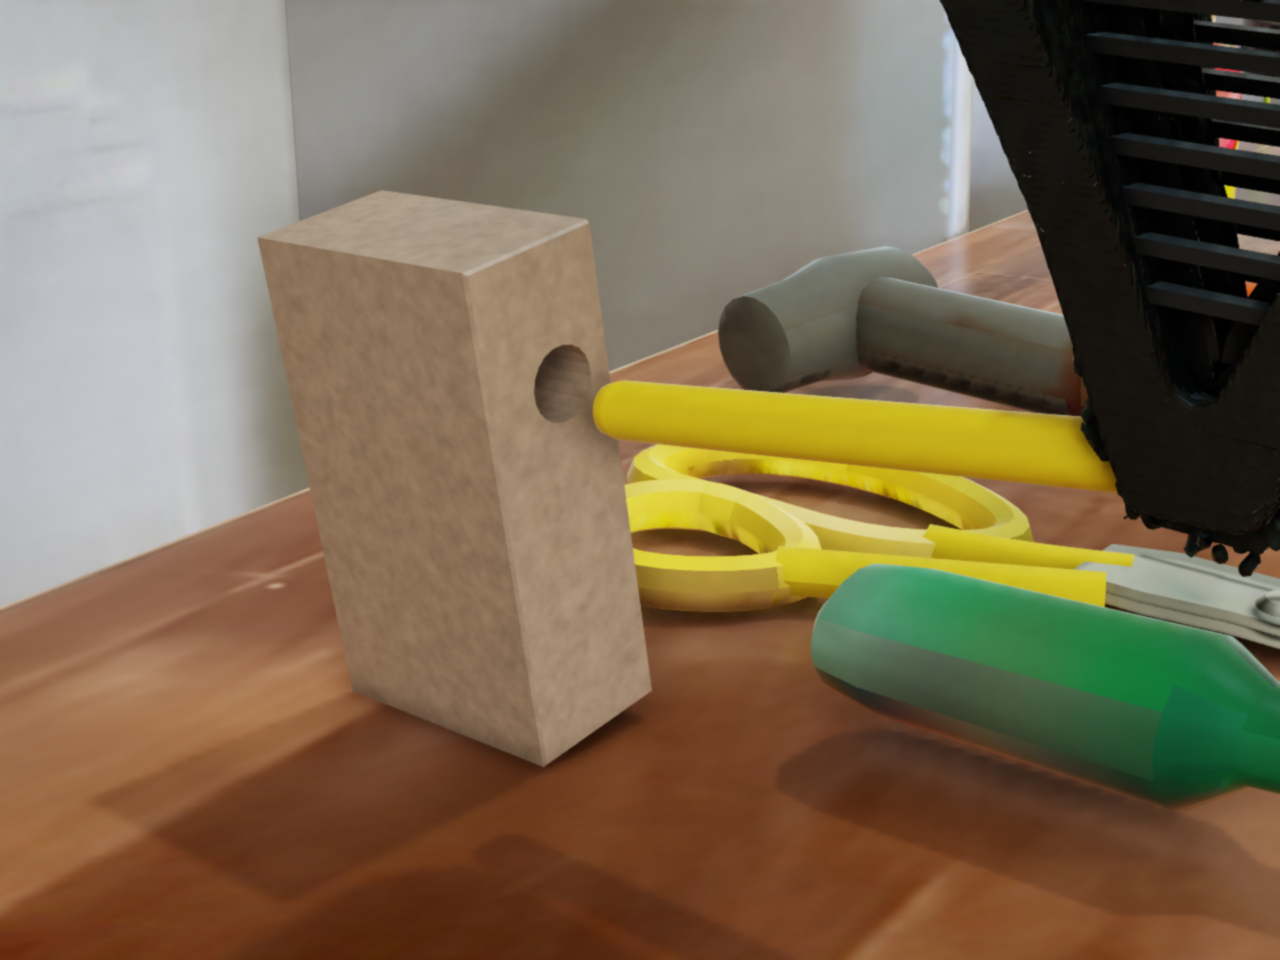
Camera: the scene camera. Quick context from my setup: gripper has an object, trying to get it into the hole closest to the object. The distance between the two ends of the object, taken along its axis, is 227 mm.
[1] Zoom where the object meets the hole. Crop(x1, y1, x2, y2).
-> crop(470, 210, 810, 550)
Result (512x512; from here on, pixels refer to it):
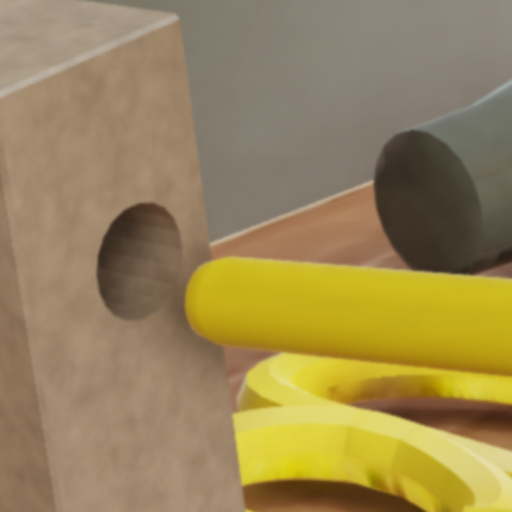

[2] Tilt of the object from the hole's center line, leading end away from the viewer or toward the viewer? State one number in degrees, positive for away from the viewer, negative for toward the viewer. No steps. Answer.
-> +1

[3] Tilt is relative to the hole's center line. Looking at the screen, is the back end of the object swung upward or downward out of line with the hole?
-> upward

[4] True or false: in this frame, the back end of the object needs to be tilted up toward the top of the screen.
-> False

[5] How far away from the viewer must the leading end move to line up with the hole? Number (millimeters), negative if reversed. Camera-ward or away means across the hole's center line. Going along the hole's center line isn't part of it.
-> 0

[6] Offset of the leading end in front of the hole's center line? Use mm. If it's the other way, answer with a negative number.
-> 0

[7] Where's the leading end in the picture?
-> [203, 299]

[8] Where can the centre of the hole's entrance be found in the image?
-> [140, 261]

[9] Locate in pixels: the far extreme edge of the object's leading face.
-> [229, 304]

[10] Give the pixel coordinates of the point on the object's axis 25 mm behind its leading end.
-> [426, 321]

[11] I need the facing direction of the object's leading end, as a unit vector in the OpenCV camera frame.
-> [-0.76, -0.10, 0.65]

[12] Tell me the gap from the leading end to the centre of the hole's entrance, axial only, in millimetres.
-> 8 mm

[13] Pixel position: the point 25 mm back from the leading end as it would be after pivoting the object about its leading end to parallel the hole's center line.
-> [424, 348]

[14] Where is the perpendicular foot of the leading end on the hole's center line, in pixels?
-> [205, 276]

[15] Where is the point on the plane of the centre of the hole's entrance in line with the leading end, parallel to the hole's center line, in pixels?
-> [138, 284]
